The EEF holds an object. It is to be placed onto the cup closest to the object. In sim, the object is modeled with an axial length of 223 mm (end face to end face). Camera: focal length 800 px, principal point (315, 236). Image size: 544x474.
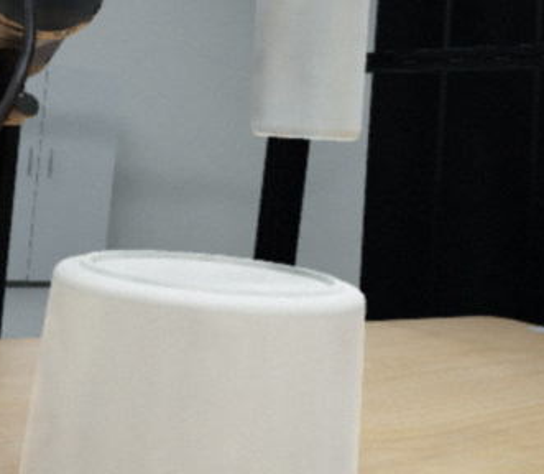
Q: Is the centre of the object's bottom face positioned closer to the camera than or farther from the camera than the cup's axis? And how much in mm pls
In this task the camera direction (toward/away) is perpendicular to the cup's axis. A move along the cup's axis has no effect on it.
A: Hard to tell from this view: somewhere between 1.0 mm farther and 12.0 mm farther. I'd look again from closer, or from another side.

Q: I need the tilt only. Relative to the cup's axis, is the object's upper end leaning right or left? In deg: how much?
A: 3.5 degrees left

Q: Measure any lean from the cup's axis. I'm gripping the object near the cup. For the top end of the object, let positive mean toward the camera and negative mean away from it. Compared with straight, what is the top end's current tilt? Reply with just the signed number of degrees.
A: 4.2

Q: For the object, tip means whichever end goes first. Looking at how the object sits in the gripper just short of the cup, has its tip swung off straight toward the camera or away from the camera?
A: Its tip has swung 4.2° away from the camera.

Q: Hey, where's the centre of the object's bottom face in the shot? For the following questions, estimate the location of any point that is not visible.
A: (305, 137)

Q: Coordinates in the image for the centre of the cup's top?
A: (214, 276)

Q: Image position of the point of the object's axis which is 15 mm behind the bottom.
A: (309, 68)

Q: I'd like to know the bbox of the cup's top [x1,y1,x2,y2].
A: [55, 254, 365, 304]

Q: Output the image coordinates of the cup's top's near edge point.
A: (202, 299)

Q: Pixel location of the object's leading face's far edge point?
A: (303, 136)

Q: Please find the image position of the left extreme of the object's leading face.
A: (251, 134)

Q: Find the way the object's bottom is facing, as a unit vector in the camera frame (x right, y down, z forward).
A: [-0.06, 0.99, 0.14]

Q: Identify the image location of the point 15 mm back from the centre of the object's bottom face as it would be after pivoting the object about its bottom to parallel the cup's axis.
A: (313, 69)

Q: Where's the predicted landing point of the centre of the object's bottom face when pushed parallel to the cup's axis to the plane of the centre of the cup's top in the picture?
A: (289, 279)
